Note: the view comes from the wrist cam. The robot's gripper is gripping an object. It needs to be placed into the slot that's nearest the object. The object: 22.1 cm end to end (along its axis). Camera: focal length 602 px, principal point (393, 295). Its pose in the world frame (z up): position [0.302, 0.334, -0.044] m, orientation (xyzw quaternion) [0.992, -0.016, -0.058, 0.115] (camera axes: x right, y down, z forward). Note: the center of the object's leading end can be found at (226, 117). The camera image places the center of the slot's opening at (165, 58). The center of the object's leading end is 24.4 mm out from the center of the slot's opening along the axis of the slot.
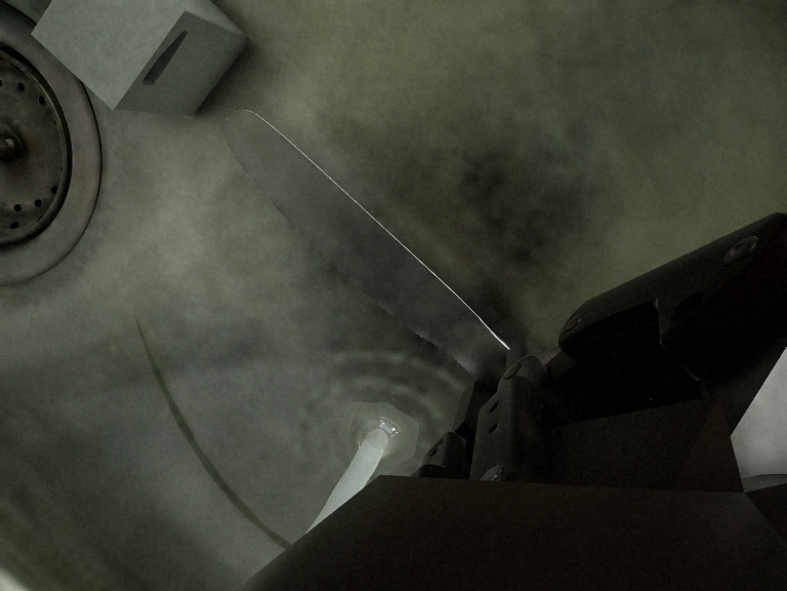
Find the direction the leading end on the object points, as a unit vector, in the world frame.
[-0.71, 0.70, -0.01]
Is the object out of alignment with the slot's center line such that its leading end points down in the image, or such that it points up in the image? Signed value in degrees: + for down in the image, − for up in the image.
0.8
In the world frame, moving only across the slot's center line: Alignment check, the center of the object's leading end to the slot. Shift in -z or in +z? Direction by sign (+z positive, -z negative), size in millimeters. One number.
-2
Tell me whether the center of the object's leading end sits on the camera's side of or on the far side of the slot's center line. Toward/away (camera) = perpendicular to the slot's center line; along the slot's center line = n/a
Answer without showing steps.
Camera's side
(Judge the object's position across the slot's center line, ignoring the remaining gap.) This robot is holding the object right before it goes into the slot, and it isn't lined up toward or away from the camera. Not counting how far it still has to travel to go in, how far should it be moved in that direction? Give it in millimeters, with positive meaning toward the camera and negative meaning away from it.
-2 mm
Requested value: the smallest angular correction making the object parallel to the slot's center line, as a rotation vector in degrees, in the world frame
[1, 1, -1]
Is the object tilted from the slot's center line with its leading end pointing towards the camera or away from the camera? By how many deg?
Away, 1.0°
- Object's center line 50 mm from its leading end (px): (354, 235)
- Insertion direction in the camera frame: [-0.73, -0.68, -0.08]
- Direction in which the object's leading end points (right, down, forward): [-0.74, -0.67, -0.06]
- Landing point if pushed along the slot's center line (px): (161, 56)
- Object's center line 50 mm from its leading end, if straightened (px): (352, 237)
